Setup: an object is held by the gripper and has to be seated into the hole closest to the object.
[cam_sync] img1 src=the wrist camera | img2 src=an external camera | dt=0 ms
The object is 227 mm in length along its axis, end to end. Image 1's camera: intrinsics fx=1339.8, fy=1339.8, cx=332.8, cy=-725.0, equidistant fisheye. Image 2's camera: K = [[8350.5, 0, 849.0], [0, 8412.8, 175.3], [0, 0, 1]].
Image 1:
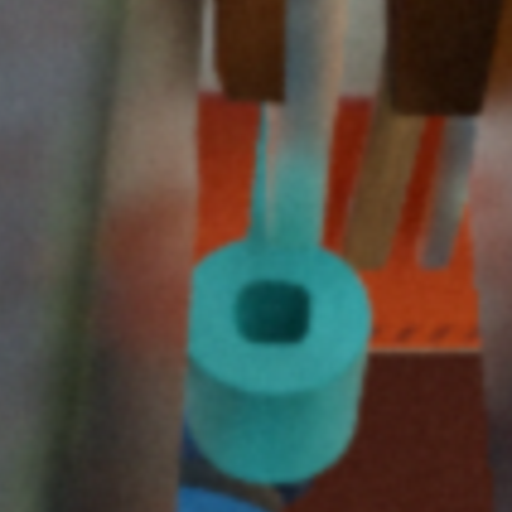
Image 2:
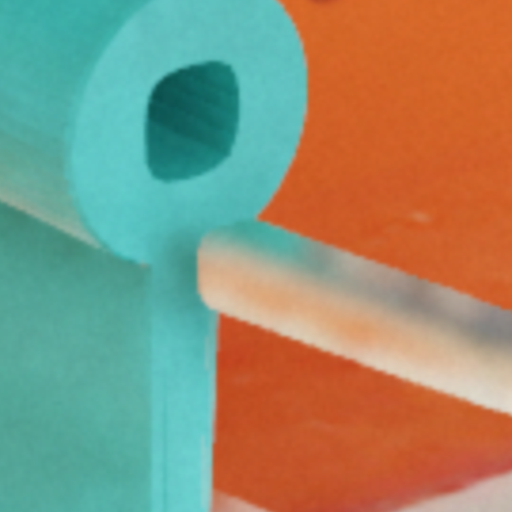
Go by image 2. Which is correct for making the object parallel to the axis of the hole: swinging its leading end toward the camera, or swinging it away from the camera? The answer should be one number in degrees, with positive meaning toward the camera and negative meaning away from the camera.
3
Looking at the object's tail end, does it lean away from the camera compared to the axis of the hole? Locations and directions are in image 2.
no
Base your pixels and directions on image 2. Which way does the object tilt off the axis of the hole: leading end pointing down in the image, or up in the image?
down
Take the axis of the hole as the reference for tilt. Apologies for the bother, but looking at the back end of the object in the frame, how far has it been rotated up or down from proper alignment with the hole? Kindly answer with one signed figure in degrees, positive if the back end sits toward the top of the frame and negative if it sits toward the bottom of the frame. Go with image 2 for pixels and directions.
+4°
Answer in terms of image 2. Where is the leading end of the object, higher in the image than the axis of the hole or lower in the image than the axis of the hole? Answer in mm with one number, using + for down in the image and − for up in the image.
6.7
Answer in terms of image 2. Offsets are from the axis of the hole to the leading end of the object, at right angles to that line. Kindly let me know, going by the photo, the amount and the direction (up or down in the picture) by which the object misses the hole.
Down, 6.7 mm
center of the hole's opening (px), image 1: [273, 312]
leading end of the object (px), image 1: [294, 229]
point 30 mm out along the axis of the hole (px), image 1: [276, 158]
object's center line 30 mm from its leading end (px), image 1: [303, 80]
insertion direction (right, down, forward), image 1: [-0.04, 0.94, 0.35]
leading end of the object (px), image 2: [225, 260]
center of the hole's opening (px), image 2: [191, 121]
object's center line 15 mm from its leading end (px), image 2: [385, 318]
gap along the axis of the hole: 5.4 mm
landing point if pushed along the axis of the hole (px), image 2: [169, 233]
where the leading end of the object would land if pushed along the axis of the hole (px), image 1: [293, 254]
